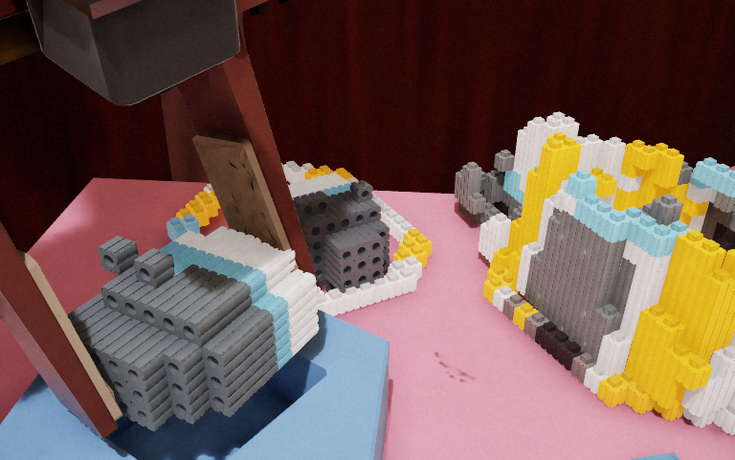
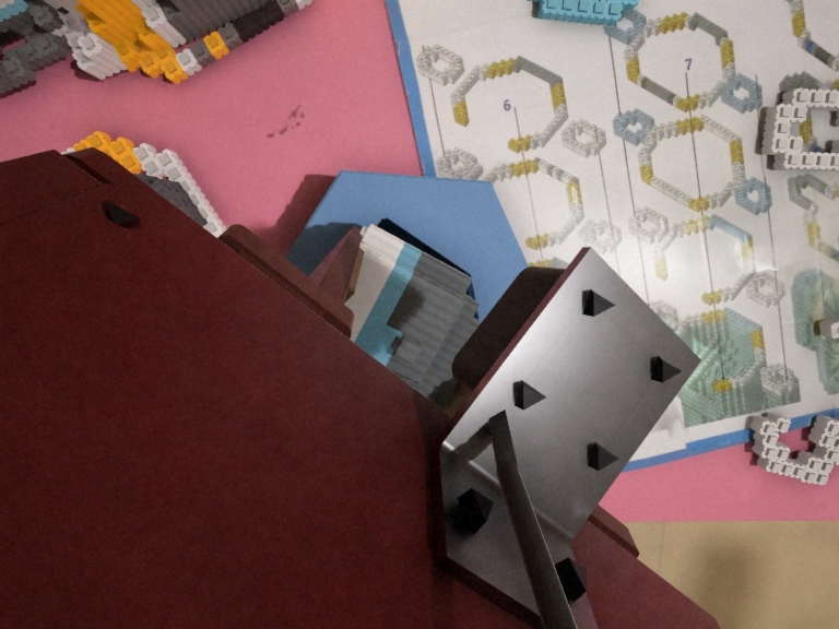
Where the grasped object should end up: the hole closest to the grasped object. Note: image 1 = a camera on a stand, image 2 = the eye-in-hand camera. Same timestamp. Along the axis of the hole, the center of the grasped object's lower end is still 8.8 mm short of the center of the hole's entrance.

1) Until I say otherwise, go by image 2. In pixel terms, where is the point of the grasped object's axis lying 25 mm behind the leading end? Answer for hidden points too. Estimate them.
[405, 325]
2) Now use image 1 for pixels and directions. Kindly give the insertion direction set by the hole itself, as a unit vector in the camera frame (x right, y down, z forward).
[-0.01, 0.87, 0.49]
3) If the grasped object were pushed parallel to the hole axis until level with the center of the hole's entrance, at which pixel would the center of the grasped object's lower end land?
[203, 385]
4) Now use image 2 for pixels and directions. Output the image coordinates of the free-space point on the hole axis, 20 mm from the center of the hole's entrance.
[409, 313]
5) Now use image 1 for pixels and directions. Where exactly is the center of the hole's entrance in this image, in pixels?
[203, 390]
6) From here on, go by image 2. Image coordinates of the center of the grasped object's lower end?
[402, 309]
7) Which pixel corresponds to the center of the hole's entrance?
[407, 304]
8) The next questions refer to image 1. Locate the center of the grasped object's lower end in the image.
[199, 357]
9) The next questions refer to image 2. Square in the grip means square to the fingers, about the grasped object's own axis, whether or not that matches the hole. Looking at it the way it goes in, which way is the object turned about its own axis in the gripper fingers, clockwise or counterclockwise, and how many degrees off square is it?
13° counterclockwise
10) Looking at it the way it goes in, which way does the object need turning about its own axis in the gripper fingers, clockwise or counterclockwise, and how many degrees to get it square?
13° clockwise
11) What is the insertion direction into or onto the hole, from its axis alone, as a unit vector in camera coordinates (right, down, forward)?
[-0.05, -0.17, 0.99]
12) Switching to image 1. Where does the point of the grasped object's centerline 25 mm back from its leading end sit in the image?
[185, 270]
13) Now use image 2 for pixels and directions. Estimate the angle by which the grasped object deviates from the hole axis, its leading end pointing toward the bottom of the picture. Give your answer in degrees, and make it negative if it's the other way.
-1
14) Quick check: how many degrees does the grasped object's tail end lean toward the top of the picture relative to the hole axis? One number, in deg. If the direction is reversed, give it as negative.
-1
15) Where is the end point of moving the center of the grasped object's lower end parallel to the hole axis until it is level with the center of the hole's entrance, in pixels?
[402, 305]
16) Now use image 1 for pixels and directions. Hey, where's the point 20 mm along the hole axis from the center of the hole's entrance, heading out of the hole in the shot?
[194, 324]
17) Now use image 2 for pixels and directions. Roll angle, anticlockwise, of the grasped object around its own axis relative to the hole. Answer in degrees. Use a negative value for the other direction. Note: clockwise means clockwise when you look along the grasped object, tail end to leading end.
6
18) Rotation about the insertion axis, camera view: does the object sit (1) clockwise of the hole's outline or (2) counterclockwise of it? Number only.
2
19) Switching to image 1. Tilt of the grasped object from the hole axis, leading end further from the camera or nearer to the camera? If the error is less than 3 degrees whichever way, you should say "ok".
ok
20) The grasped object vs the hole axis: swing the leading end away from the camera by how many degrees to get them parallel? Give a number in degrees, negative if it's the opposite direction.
0
